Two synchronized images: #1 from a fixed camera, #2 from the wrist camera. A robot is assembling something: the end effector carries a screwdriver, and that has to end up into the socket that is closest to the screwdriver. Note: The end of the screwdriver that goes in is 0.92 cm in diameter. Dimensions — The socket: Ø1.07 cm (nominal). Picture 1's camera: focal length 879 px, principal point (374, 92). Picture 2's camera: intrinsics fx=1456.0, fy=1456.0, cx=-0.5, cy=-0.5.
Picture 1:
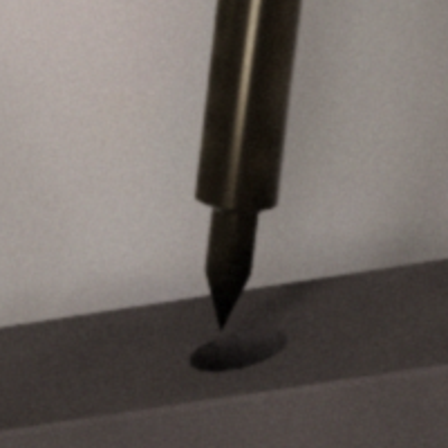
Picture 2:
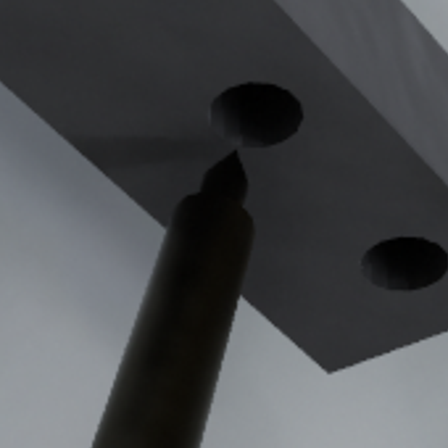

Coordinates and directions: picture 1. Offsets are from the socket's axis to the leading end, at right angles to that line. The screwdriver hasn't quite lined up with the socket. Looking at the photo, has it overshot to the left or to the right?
It has overshot to the left.

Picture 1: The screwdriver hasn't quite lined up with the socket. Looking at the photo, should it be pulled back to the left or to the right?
It should be pulled back to the right.

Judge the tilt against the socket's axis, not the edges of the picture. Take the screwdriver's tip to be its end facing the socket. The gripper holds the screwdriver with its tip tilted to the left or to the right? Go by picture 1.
The tip is tilted to the left.

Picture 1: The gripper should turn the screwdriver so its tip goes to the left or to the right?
So the tip goes to the right.

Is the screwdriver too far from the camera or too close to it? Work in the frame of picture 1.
Too far from the camera, by 5 mm.
